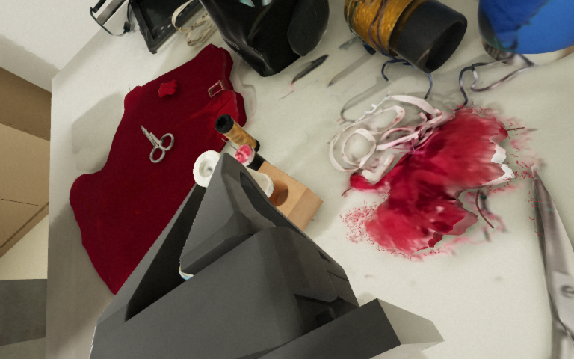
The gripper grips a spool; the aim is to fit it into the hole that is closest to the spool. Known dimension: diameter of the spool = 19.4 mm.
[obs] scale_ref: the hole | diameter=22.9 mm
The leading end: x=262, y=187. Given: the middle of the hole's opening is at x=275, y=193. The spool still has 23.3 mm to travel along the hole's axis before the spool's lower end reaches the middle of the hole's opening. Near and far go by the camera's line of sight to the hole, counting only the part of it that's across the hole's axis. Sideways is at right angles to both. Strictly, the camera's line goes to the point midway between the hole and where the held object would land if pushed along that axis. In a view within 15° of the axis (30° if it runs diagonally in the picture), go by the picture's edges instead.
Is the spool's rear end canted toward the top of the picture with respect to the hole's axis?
No
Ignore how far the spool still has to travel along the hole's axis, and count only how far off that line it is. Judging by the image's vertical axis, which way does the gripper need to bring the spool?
Up
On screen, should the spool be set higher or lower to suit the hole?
higher
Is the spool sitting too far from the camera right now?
No
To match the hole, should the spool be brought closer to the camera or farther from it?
Farther
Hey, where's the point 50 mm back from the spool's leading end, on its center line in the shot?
x=215, y=171
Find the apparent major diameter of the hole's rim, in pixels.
28 px
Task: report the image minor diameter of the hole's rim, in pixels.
24 px
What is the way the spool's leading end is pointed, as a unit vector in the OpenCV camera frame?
[0.42, 0.21, 0.88]
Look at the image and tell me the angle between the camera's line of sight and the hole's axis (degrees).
31°
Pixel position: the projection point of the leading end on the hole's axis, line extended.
x=261, y=184
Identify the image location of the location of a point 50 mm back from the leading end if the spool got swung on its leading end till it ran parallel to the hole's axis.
x=217, y=160
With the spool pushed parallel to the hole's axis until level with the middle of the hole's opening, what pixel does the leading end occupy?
x=276, y=195
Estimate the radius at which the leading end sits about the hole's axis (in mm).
2 mm
